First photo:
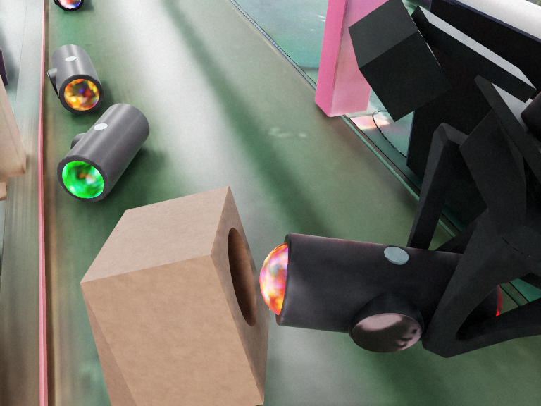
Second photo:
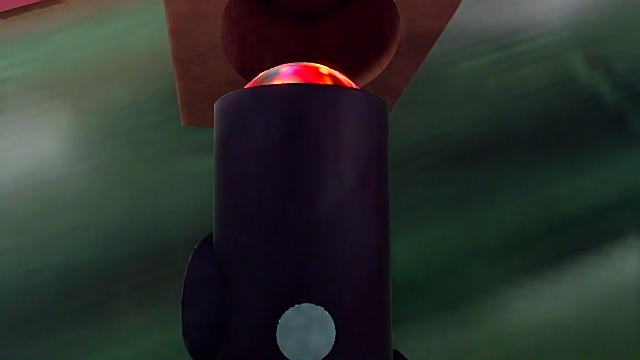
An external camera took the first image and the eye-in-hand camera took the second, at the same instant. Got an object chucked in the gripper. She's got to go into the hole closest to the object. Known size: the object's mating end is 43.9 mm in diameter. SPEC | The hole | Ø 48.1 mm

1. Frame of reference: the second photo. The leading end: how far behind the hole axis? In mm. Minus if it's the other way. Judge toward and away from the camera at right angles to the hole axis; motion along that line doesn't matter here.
-0.6
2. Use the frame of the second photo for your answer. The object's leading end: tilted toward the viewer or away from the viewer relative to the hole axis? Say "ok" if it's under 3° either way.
Toward
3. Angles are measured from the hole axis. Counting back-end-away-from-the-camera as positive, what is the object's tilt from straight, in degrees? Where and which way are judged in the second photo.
23 degrees
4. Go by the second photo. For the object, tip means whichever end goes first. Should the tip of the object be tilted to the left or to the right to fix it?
The tip should be tilted to the left.
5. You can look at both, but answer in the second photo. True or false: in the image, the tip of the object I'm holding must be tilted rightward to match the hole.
False
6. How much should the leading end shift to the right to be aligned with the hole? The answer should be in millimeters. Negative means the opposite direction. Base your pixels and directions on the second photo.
2.7
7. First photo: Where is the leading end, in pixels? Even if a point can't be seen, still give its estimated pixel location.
x=260, y=275
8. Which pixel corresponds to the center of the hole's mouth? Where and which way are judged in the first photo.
x=243, y=276
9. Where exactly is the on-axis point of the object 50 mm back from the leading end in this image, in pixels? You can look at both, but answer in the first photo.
x=363, y=287
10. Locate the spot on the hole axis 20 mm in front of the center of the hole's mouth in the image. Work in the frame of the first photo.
x=283, y=267
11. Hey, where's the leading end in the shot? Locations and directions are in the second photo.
x=302, y=67
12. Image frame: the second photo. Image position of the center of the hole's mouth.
x=311, y=44
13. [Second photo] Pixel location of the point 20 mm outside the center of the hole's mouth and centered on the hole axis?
x=314, y=103
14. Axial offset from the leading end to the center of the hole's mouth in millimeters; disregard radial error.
8.8 mm
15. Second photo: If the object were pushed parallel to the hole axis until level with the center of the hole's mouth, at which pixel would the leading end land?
x=301, y=43
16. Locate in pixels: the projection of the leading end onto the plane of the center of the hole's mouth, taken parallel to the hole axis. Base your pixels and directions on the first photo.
x=242, y=279
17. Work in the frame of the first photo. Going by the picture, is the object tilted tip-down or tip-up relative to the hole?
tip-up
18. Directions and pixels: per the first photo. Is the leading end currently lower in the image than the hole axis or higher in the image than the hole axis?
Lower
